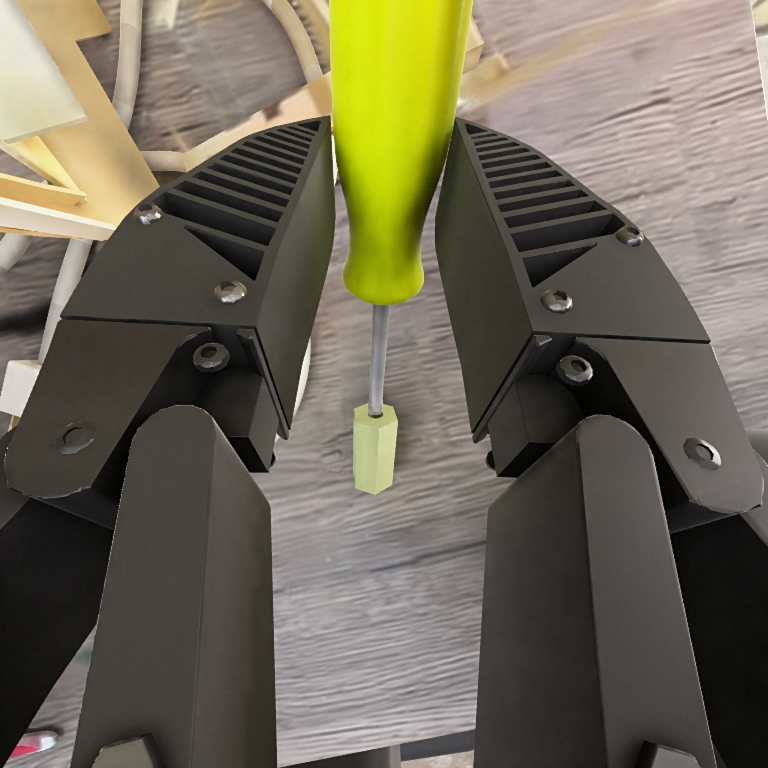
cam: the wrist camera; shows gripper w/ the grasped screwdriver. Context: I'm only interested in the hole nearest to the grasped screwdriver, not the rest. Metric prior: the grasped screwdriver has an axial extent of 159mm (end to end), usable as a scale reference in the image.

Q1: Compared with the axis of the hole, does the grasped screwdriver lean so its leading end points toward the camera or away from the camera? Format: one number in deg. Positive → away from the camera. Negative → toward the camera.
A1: 19
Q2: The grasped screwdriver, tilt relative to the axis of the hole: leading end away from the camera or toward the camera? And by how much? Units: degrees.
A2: away, 19°
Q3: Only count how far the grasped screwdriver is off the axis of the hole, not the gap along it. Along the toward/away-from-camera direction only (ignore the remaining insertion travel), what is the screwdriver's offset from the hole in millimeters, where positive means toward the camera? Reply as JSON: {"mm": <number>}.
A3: {"mm": 1.6}
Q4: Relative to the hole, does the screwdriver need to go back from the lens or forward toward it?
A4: Back from the lens, 1.6 mm.
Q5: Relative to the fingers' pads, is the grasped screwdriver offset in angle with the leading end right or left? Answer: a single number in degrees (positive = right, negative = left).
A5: -1
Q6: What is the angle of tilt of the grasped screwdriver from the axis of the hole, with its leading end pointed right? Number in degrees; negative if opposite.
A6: -1
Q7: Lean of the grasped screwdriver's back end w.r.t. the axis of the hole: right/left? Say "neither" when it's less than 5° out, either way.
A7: neither
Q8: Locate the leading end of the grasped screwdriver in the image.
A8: (374, 414)
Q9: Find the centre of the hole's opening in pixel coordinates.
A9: (375, 414)
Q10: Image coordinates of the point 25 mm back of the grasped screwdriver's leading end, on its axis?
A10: (377, 379)
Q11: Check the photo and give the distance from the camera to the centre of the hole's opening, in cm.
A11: 16.7 cm
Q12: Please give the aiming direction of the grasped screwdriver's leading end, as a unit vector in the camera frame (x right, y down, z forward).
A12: [-0.06, 0.63, 0.77]
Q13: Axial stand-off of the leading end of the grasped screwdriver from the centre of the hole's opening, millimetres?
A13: 1.2 mm
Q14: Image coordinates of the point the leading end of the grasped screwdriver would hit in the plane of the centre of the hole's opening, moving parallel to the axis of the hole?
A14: (374, 416)
